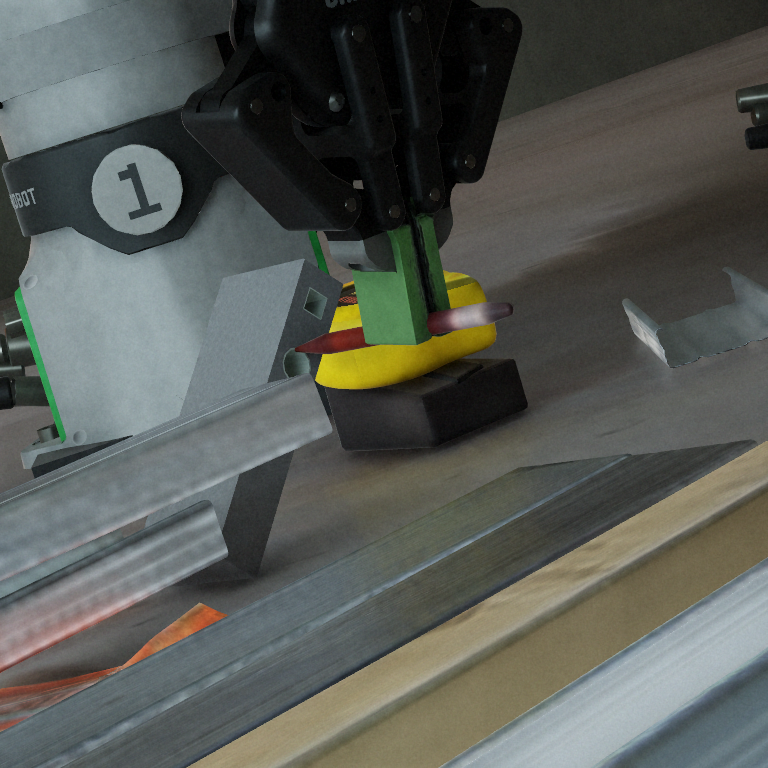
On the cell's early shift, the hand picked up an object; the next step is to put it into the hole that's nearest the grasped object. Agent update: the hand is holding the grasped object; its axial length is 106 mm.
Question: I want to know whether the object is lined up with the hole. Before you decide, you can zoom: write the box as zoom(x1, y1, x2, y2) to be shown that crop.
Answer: zoom(260, 300, 360, 400)
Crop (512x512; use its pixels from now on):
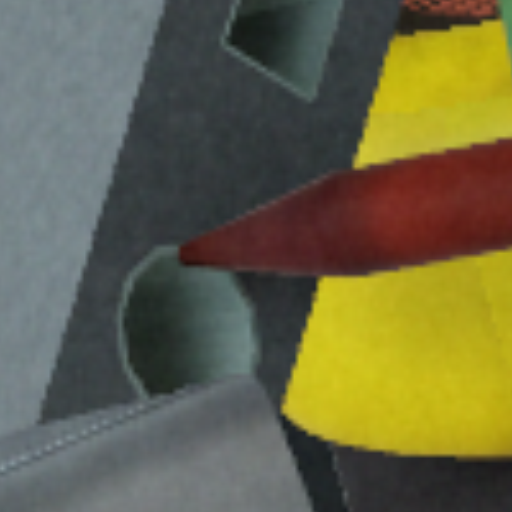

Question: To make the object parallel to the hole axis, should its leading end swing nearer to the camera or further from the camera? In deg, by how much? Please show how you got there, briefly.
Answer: If it were straight, the object would be seen about 41° from end-on
It's seen about 40° from end-on
Its rear end leans 41 - 40 = 1° nearer to the camera, so its leading end points further from the camera
=> nearer, 1°

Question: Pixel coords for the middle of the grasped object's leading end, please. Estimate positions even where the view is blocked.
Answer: (182, 256)

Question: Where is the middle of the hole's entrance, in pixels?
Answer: (188, 335)

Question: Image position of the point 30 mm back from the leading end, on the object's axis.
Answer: (476, 199)

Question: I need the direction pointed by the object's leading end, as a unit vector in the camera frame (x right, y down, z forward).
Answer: [-0.65, 0.11, 0.75]

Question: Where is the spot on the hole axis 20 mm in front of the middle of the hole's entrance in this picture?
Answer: (386, 296)

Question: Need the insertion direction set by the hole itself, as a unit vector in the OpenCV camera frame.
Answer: [-0.66, 0.12, 0.74]

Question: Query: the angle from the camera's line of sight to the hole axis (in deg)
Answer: 41°

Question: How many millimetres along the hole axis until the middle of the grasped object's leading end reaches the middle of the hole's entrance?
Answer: 0.1 mm

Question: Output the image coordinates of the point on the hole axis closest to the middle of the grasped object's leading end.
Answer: (189, 335)

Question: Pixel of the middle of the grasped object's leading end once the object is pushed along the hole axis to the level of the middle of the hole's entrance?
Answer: (181, 256)

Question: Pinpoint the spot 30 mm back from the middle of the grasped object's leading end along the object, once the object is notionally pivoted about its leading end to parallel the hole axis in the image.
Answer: (480, 195)
